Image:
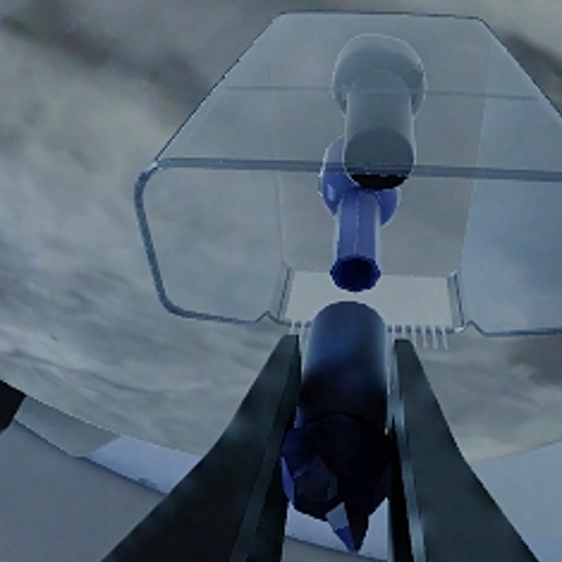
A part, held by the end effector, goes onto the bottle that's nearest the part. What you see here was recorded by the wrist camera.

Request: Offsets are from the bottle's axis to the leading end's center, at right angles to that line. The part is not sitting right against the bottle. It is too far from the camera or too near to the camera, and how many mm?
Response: Too near to the camera, by 3.0 mm.
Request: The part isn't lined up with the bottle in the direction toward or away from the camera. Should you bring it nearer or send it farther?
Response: Farther
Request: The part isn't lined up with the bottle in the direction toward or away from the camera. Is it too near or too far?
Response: Too near
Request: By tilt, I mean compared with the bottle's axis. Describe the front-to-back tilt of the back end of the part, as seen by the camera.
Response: Leaning toward the camera
